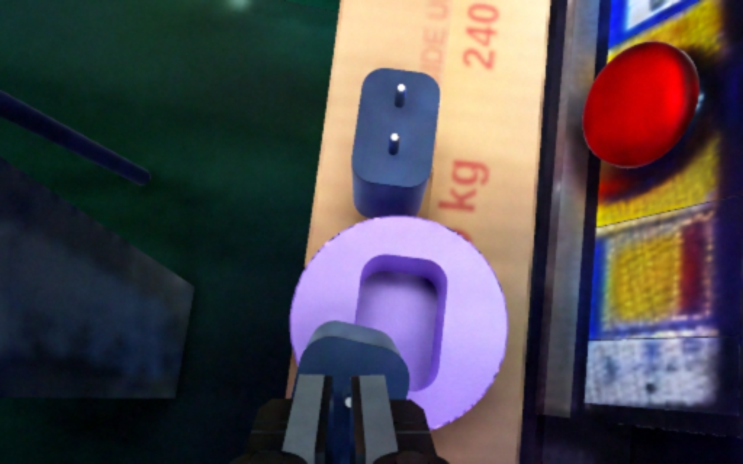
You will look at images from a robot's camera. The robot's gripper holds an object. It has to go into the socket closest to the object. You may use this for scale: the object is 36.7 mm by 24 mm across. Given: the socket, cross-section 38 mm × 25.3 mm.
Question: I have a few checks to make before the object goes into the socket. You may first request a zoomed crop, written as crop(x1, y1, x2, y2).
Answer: crop(180, 104, 540, 464)
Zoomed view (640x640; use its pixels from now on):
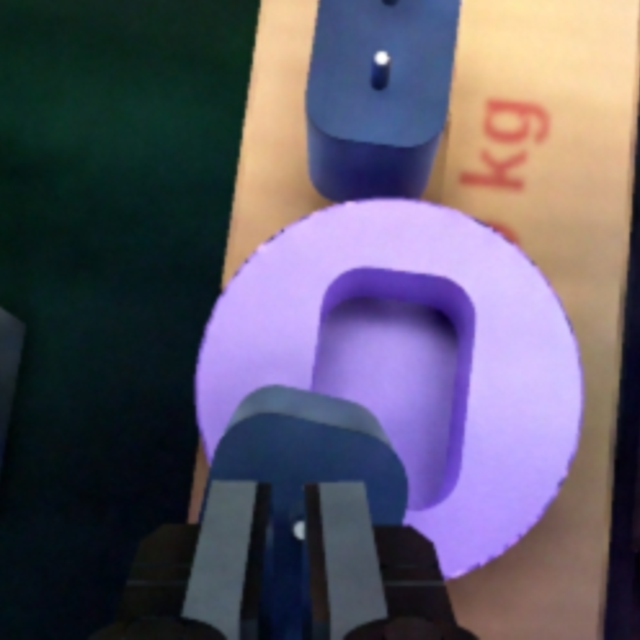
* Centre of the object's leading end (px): [291, 509]
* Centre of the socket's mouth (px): [390, 386]
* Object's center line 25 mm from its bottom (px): [289, 539]
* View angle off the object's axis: 9°
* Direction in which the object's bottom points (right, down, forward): [-0.03, 0.04, 1.00]
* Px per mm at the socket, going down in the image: 6.2

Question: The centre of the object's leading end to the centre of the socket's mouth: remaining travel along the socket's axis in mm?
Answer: Hard to tell from nearly end-on: about 0 to 20 mm. A side view would settle it.
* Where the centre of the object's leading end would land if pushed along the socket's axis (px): [291, 509]

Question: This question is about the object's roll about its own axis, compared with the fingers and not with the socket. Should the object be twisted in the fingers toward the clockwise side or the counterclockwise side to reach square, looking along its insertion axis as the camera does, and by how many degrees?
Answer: the counterclockwise side, 13 degrees

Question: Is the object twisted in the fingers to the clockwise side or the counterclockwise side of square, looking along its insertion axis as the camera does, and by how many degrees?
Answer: the clockwise side, 13 degrees

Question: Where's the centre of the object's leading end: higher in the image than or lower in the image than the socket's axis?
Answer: Lower

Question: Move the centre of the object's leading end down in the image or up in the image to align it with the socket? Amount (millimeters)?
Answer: 19 mm up

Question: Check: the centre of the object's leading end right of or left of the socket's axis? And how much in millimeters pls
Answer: 16 mm left

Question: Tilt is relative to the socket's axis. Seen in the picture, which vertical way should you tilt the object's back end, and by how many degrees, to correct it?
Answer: Up, 10°

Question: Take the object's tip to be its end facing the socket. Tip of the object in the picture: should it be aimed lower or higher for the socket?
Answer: lower

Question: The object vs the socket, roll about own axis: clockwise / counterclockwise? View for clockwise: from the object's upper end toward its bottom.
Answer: Clockwise
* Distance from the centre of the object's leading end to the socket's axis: 25 mm
